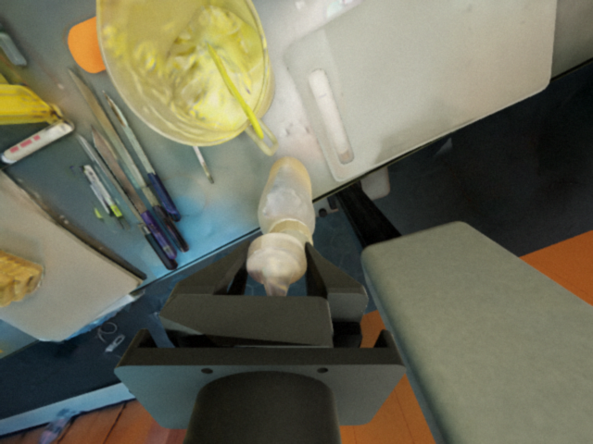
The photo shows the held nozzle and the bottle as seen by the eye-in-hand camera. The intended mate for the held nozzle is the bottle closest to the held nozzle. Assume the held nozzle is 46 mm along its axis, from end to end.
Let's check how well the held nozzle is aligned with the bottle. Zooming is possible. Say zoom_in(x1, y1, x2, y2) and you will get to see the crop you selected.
zoom_in(220, 180, 360, 320)
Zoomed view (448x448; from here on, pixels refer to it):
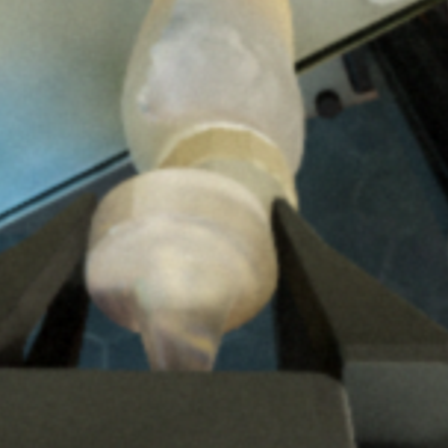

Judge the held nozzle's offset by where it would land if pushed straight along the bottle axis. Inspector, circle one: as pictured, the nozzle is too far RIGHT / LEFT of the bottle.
Left

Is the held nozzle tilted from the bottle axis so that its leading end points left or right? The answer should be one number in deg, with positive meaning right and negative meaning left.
0

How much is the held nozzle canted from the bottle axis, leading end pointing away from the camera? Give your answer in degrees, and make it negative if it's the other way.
-10

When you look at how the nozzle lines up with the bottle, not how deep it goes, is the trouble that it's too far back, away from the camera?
No

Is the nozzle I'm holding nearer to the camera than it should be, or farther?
It's nearer than it should be.
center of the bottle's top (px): (224, 218)
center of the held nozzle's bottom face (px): (181, 230)
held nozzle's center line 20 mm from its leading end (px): (176, 295)
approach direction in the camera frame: [-0.03, -0.47, 0.88]
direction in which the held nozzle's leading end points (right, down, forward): [-0.01, -0.61, 0.79]
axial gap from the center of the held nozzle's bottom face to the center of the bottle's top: 10.9 mm
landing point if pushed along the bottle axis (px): (184, 205)
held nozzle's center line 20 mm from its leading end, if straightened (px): (177, 284)
